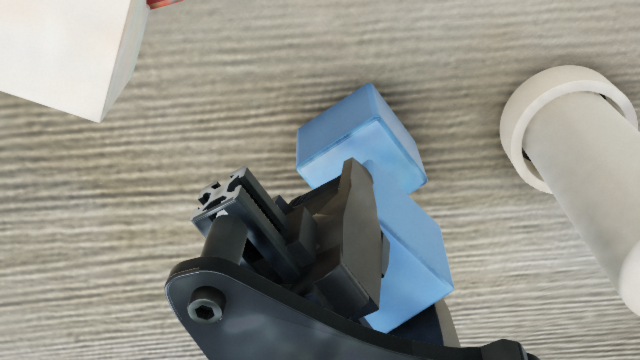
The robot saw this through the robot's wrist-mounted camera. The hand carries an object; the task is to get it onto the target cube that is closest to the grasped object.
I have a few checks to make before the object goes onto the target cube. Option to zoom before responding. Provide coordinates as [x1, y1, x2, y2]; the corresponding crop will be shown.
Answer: [230, 60, 500, 330]
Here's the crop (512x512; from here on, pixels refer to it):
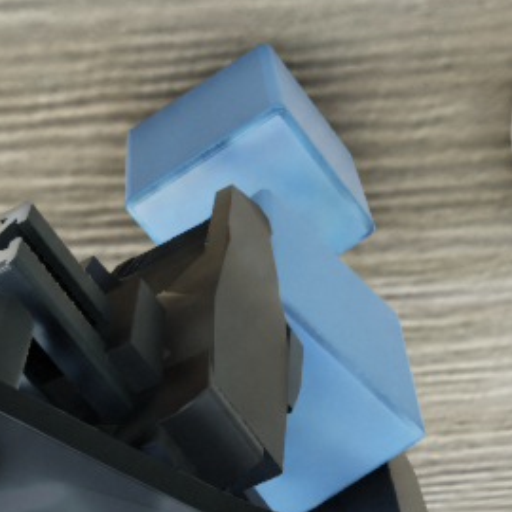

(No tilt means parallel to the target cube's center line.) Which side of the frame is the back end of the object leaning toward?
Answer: Left

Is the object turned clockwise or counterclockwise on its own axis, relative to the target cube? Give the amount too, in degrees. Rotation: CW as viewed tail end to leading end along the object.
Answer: counterclockwise, 6.1 degrees

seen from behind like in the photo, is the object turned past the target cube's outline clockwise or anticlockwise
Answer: anticlockwise

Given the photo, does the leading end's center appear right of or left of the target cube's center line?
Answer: left

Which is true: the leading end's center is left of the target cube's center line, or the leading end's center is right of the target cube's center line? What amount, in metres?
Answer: left, 0.002 m

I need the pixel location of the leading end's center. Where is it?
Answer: (253, 309)

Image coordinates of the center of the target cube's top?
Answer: (251, 219)

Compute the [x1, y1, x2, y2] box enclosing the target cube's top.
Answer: [120, 99, 380, 328]

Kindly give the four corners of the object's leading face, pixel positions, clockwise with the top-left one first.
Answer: (106, 303), (267, 180), (401, 316), (241, 425)

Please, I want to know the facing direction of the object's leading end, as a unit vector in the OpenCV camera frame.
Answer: [0.02, -0.51, 0.86]

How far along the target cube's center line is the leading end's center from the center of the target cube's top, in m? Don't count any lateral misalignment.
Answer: 0.027 m

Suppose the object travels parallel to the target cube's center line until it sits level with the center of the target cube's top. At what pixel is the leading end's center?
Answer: (241, 221)

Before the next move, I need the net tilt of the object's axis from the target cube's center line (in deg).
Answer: 3.2 degrees
